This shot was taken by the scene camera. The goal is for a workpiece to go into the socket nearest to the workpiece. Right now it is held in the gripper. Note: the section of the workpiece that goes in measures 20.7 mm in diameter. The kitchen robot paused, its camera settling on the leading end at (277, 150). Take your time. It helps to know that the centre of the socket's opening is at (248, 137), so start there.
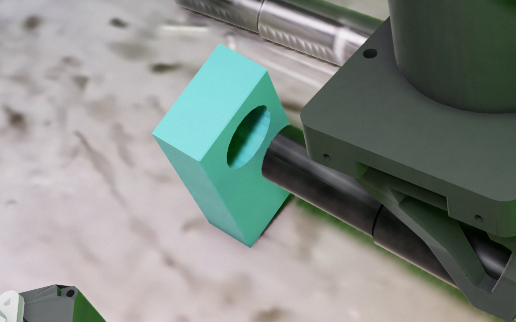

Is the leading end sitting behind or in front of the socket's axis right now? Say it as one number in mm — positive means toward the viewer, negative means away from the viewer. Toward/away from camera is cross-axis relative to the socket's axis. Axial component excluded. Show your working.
Leading end at (277, 150), socket at (248, 137)
Gap along the axis ≈ 8.8 mm
Pushed straight in, it lands at (257, 139)
Its miss has a component of 8.2 px away from the viewer
Scale that way ≈ 1.18 px/mm
Offset = 8.2 / 1.18 = 6.9 mm
=> -6.9
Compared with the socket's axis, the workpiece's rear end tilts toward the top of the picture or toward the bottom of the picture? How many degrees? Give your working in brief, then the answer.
Leading end at (277, 150)
50 mm back along its center line: (402, 217)
If it were straight, that would be at (400, 220)
The difference has a component of 4.0 px toward the top of the picture
At about 3.05 px/mm, that's 4.0 / 3.05 = 1.3 mm
Its rear end leans asin(1.3 / 50) = 1° that way, so its leading end points toward the bottom of the picture
=> Up, 1°
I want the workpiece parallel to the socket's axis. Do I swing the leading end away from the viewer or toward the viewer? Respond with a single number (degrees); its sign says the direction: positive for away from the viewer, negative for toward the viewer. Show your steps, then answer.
If it were straight, the workpiece would be seen about 67° from end-on
It's seen about 68° from end-on
Its rear end leans 68 - 67 = 1° away from the viewer, so its leading end points toward the viewer
=> 1
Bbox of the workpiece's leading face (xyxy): [259, 123, 295, 178]
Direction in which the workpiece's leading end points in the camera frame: [-0.81, -0.44, 0.39]
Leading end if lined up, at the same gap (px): (269, 149)
